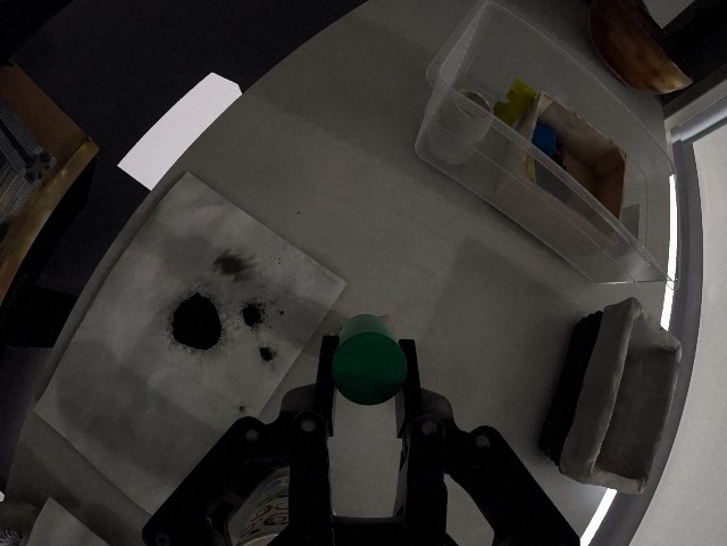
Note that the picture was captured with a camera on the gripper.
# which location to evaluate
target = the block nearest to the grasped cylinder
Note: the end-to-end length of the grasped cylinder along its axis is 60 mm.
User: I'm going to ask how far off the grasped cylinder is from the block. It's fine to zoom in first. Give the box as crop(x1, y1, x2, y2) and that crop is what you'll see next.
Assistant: crop(270, 250, 410, 390)
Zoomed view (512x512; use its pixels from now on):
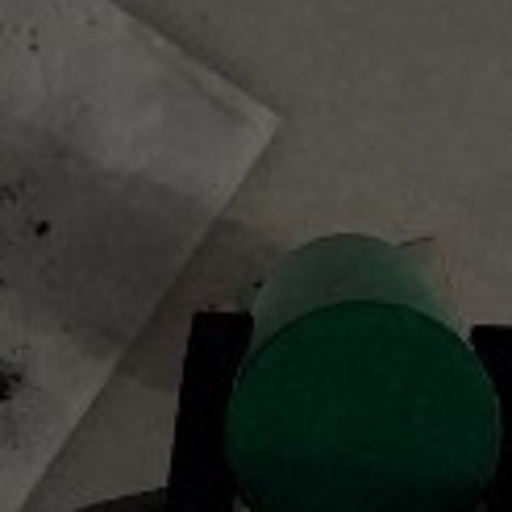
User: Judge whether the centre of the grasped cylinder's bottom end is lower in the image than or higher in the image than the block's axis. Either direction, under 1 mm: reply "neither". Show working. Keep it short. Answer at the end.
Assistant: Leading end at (346, 327), block at (372, 349)
Gap along the axis ≈ 5.4 mm
Pushed straight on, it lands at (338, 327)
Its miss has a component of 22.1 px toward the top of the picture
Scale that way ≈ 6.42 px/mm
Offset = 22.1 / 6.42 = 3.4 mm
Final answer: higher
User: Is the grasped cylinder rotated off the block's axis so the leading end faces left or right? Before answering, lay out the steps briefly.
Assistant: Leading end at (346, 327)
50 mm back along its center line: (361, 422)
If it were straight, that would be at (442, 325)
The difference has a component of 76.6 px left
At about 8.82 px/mm, that's 76.6 / 8.82 = 8.7 mm
Its back end leans asin(8.7 / 50) = 10° that way, so its leading end points right
Final answer: right
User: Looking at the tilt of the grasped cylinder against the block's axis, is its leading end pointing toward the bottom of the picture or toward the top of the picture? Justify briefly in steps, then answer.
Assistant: Leading end at (346, 327)
50 mm back along its center line: (361, 422)
If it were straight, that would be at (442, 325)
The difference has a component of 96.9 px toward the bottom of the picture
At about 9.03 px/mm, that's 96.9 / 9.03 = 10.7 mm
Its back end leans asin(10.7 / 50) = 12° that way, so its leading end points toward the top of the picture
Final answer: up
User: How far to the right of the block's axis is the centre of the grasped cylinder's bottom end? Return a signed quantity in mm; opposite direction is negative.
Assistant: -5.3
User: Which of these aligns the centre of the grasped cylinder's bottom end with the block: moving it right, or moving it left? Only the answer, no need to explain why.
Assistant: right
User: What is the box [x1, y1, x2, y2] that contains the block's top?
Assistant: [254, 233, 485, 468]
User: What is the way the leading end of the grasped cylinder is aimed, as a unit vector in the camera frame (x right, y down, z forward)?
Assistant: [-0.03, -0.01, 1.00]
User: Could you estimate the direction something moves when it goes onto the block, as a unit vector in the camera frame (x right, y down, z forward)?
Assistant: [-0.21, 0.20, 0.96]
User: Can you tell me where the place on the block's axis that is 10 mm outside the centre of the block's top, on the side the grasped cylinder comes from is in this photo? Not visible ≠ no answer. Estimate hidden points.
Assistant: (387, 350)
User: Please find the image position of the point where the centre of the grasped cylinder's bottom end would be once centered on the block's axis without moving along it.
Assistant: (380, 350)
